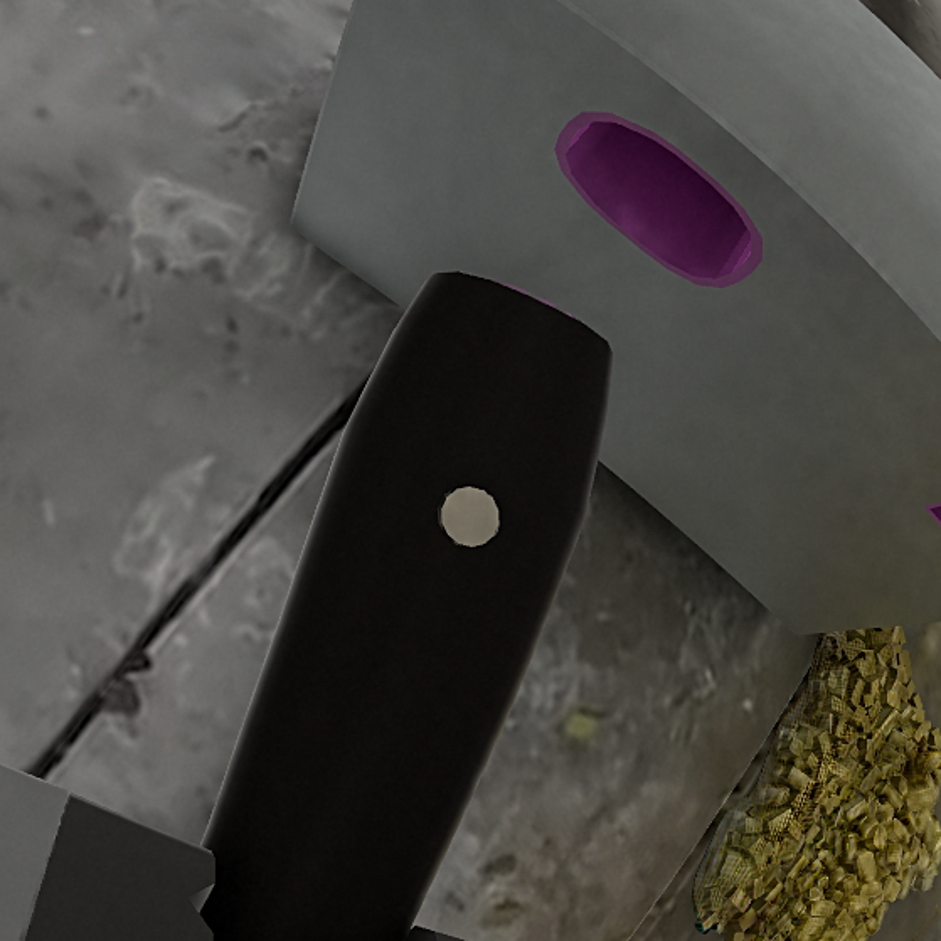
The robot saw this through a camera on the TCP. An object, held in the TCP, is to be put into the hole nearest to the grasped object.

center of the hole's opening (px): (657, 201)
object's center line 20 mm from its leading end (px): (437, 536)
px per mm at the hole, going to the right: 11.0
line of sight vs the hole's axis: 47 degrees
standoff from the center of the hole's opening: 21 mm
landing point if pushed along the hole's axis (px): (641, 164)
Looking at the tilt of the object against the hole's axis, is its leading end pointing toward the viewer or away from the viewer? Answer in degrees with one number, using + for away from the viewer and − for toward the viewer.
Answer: -3
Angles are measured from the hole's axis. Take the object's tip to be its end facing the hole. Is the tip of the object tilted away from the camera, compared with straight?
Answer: No
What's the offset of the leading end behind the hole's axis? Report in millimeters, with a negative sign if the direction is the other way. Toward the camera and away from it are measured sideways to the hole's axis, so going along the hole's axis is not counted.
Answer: -3
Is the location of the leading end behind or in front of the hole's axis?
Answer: in front
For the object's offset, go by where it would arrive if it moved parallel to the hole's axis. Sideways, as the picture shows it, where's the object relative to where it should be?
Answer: Too far left
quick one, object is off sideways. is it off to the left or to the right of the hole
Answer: to the left
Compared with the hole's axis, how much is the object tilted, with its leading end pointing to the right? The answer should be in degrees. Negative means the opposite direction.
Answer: -12
